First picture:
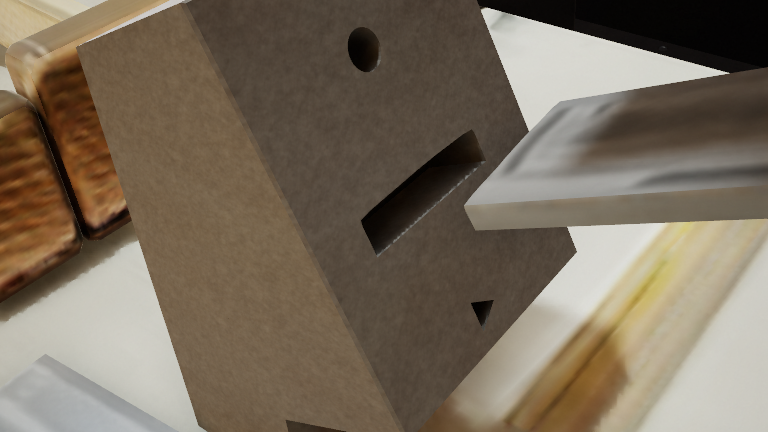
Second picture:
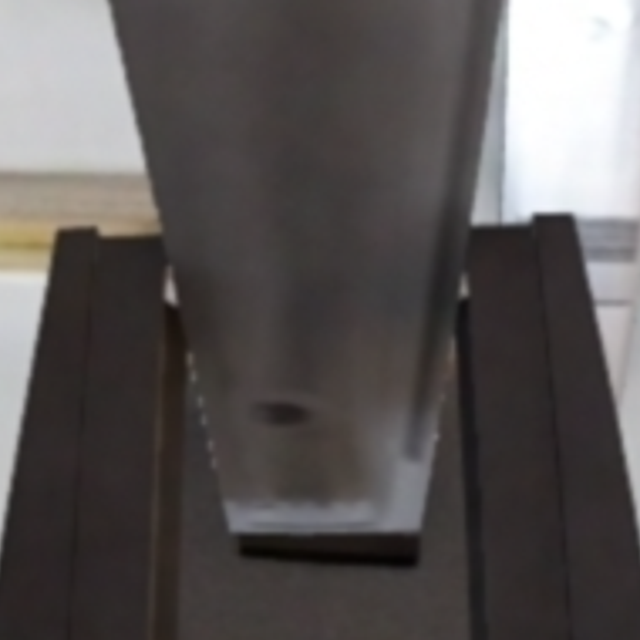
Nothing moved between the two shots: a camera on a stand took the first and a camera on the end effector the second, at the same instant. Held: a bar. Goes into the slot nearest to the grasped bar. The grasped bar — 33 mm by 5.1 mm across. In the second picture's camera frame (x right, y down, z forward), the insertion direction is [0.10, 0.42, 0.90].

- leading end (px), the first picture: (519, 160)
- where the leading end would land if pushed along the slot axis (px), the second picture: (325, 562)
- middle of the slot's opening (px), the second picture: (325, 544)
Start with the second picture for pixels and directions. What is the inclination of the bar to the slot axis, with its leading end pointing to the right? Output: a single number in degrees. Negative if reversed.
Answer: -0.1
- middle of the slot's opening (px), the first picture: (426, 187)
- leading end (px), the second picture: (324, 518)
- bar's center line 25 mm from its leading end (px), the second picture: (323, 462)
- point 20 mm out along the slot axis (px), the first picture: (509, 179)
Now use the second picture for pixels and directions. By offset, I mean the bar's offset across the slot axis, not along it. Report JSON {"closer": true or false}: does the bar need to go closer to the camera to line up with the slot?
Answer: {"closer": false}
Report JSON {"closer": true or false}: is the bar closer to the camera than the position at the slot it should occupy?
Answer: {"closer": true}
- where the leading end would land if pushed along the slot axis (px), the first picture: (418, 172)
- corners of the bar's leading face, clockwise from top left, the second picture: (229, 505), (419, 503), (420, 531), (228, 533)
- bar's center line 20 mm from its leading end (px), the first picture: (623, 149)
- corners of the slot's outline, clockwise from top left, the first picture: (358, 218), (471, 125), (486, 160), (377, 257)
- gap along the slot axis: 24.1 mm
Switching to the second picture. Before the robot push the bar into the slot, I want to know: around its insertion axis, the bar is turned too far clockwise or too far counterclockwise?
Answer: Too far counterclockwise
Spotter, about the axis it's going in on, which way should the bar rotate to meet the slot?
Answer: Clockwise
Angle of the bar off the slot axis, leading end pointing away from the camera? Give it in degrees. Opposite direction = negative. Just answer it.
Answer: -0.3
